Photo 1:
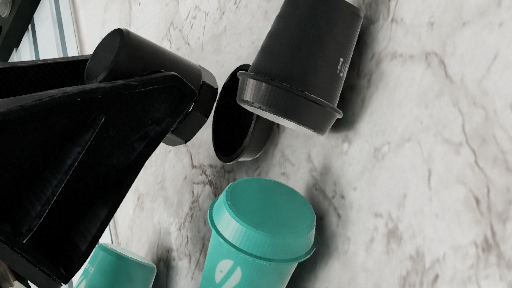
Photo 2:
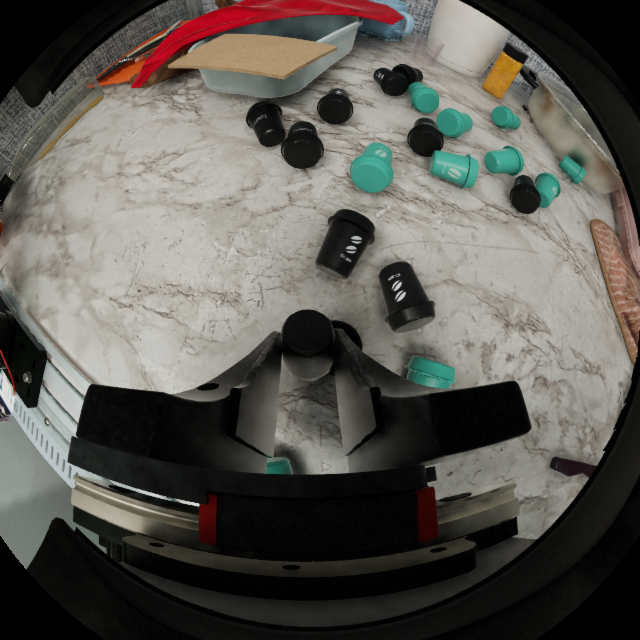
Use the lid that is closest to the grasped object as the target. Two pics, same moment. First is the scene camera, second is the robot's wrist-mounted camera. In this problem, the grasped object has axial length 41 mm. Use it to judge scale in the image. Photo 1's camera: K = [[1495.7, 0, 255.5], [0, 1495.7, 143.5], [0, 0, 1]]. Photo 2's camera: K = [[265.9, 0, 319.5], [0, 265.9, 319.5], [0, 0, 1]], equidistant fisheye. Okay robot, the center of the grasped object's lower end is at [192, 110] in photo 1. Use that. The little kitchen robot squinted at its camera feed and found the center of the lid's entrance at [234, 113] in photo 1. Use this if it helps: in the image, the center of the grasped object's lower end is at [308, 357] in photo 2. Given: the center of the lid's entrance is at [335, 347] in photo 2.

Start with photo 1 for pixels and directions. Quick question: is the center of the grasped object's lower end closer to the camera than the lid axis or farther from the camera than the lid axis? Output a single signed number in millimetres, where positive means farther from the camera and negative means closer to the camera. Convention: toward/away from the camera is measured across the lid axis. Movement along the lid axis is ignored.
18

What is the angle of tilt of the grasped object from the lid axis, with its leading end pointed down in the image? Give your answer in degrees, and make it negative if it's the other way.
16

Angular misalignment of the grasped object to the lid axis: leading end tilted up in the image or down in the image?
down

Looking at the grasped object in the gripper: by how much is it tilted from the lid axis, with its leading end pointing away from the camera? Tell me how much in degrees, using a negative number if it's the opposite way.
3

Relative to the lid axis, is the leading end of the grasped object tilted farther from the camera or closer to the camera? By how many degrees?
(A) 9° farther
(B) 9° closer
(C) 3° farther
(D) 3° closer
C
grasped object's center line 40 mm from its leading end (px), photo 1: [105, 57]
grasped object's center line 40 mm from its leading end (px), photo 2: [307, 331]
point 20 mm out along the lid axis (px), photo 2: [338, 345]
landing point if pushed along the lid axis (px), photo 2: [308, 358]
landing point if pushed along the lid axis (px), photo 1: [212, 115]

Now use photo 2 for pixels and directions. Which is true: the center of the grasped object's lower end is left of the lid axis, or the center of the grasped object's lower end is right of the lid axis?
left

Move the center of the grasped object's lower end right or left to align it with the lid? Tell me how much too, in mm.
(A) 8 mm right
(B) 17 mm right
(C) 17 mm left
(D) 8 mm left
B
